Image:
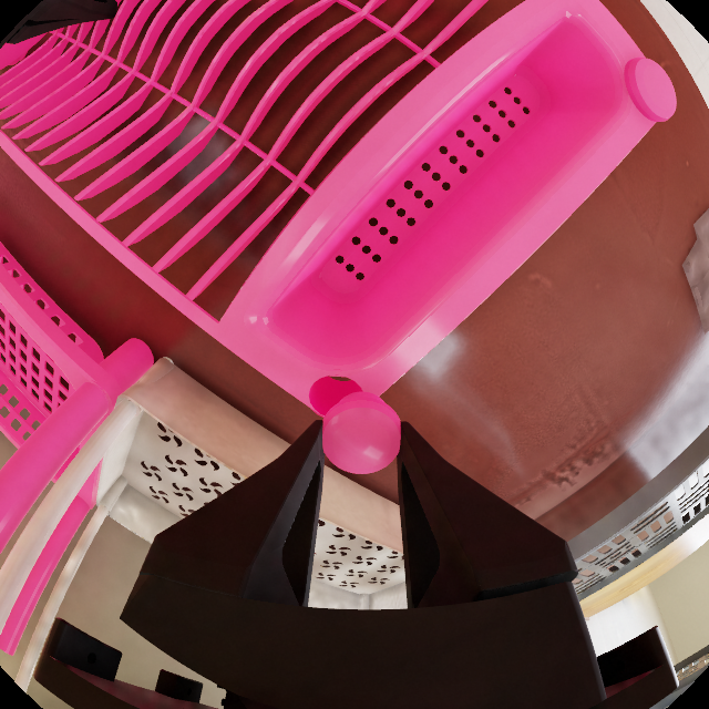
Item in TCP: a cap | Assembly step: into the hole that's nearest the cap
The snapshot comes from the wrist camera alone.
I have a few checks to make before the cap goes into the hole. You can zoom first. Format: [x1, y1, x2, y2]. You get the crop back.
[250, 300, 420, 470]
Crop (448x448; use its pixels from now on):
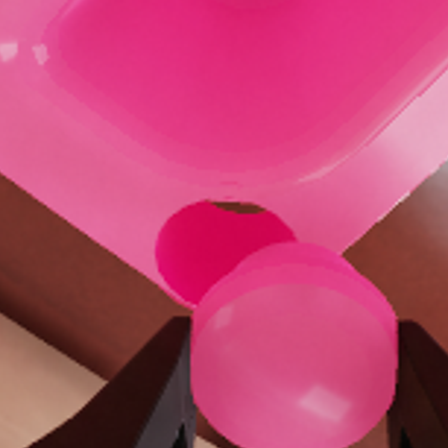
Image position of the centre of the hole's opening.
[228, 258]
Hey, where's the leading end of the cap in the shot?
[294, 308]
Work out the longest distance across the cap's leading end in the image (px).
146 px
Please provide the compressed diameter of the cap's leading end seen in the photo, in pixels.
129 px
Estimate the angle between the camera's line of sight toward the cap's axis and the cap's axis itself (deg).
26.6°
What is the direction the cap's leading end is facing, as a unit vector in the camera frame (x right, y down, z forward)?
[0.03, -0.27, 0.96]
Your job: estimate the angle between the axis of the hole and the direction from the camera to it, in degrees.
36.8°
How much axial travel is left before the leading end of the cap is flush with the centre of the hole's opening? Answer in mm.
11.6 mm
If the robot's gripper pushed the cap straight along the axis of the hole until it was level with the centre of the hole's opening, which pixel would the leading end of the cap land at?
[296, 263]
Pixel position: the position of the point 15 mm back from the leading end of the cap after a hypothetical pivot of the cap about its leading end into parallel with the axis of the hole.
[291, 377]
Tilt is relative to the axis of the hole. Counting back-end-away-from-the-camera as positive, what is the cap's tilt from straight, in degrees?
-13.1 degrees
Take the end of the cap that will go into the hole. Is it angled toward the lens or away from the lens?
Away from the lens
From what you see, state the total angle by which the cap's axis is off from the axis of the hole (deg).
13.1°
